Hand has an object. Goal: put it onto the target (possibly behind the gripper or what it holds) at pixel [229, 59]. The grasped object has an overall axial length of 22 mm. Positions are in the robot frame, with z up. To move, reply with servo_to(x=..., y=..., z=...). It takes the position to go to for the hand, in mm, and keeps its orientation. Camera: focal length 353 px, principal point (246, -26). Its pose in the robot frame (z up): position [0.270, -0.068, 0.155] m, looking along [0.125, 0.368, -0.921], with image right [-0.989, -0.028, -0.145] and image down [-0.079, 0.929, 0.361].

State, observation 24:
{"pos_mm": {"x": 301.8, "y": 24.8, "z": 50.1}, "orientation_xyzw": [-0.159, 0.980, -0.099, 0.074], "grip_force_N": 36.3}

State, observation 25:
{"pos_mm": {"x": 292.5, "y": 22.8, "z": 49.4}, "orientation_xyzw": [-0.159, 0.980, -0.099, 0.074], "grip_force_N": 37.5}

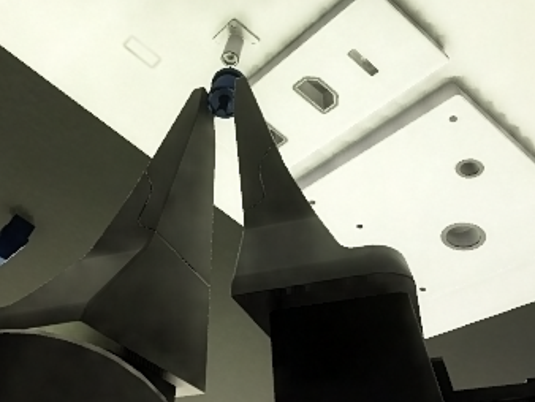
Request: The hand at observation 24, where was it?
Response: {"x": 301.8, "y": 24.8, "z": 50.1}

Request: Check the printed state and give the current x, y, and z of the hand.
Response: {"x": 292.5, "y": 22.8, "z": 49.4}

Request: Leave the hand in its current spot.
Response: servo_to(x=292.5, y=22.8, z=49.4)

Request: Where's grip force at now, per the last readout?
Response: 37.5 N

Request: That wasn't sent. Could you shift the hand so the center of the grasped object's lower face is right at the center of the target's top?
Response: servo_to(x=295.8, y=23.8, z=32.3)
